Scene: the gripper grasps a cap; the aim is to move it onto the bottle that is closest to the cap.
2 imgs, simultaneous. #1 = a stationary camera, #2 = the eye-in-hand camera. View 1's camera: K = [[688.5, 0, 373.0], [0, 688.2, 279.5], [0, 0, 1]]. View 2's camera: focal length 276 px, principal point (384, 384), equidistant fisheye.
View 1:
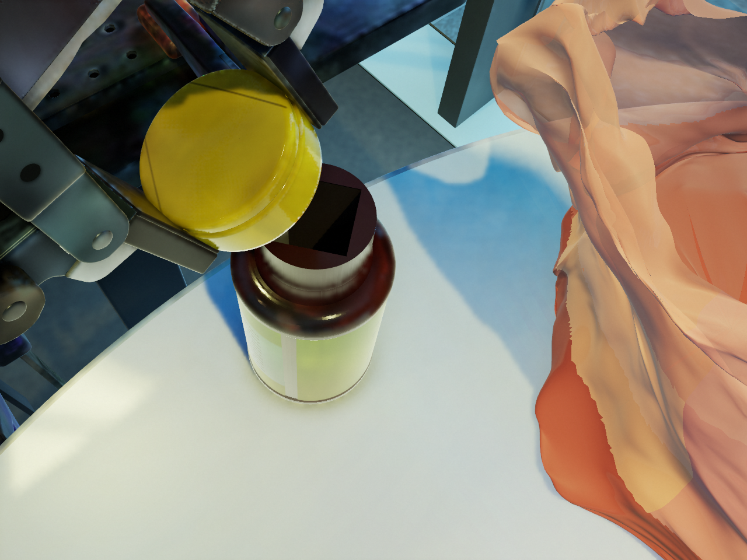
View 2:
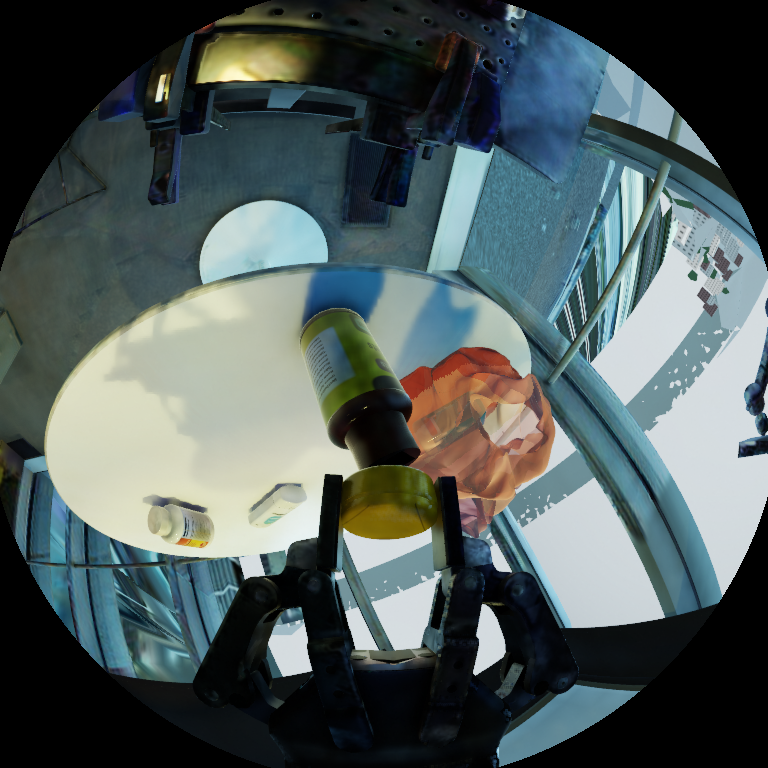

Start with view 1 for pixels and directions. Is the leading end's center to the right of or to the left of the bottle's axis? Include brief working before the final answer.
Leading end at (246, 174), bottle at (315, 214)
Gap along the axis ≈ 15.3 mm
Pushed straight on, it lands at (250, 206)
Its miss has a component of 64.7 px to the left
Scale that way ≈ 3.8 px/mm
Offset = 64.7 / 3.8 = 17.0 mm
=> Left
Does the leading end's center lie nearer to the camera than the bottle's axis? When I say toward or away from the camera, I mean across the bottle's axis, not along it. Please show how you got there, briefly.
View 1: leading end at (246, 174), bottle at (315, 214)
View 2: leading end at (387, 491), bottle at (391, 465)
Let g be the gap along the axis, d the offset away from view 1's camera, and s the offset to the right in view 1
s ≈ -17.0 mm
In view 1 it looks 9.0 mm out along the axis: 0.51 g + 0.86 d + 0.08 s = 9.0
In view 2 it looks 9.5 mm out along the axis: 0.95 g - 0.17 d + 0.26 s = 9.5
Solving: g = 15.2 mm, d = 3.0 mm
=> No
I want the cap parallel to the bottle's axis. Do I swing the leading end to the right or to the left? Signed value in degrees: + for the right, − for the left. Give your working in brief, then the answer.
Leading end at (246, 174)
10 mm back along its center line: (225, 156)
If it were straight, that would be at (243, 150)
The difference has a component of 18.5 px to the left
At about 4.39 px/mm, that's 18.5 / 4.39 = 4.2 mm
Its rear end leans asin(4.2 / 10) = 25° that way, so its leading end points to the right
=> -25
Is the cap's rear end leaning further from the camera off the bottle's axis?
No
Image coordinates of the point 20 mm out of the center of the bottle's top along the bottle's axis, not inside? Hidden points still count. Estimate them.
(317, 172)
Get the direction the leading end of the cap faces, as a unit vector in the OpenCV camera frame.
[0.32, 0.28, 0.90]
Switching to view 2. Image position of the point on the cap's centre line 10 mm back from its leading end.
(388, 511)
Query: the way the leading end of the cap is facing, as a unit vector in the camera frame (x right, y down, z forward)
[-0.03, -0.62, 0.79]
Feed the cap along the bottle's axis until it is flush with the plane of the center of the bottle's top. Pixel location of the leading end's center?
(374, 461)
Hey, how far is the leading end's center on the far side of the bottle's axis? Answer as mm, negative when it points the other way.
-15.9
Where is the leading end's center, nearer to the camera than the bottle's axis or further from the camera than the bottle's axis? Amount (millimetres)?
15.9 mm nearer
